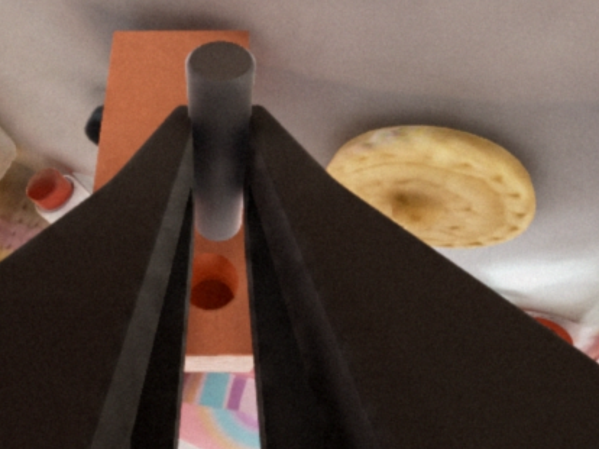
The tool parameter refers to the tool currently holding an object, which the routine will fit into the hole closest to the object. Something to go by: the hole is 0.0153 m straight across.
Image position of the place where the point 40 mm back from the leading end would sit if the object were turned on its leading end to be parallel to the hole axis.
[217, 121]
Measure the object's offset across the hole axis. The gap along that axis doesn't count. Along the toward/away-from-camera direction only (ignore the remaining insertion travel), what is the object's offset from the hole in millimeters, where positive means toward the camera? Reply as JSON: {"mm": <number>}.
{"mm": -6.3}
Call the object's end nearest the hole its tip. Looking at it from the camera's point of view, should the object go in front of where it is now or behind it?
front
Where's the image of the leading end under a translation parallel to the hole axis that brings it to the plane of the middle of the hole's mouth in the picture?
[217, 257]
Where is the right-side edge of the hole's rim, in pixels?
[238, 280]
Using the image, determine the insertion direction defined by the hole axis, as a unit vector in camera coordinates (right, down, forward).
[0.01, 0.43, 0.90]
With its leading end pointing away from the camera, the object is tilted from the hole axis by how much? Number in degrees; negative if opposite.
-10.2
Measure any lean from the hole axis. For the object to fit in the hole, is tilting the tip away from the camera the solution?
Yes
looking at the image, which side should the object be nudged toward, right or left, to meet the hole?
left
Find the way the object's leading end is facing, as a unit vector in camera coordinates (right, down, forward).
[0.00, 0.58, 0.81]
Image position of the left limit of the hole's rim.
[180, 281]
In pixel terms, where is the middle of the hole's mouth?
[209, 280]
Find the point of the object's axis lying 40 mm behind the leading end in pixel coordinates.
[220, 84]
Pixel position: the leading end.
[217, 224]
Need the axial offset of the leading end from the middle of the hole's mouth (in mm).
23.9 mm
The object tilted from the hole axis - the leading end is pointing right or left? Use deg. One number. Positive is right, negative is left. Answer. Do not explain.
-0.9
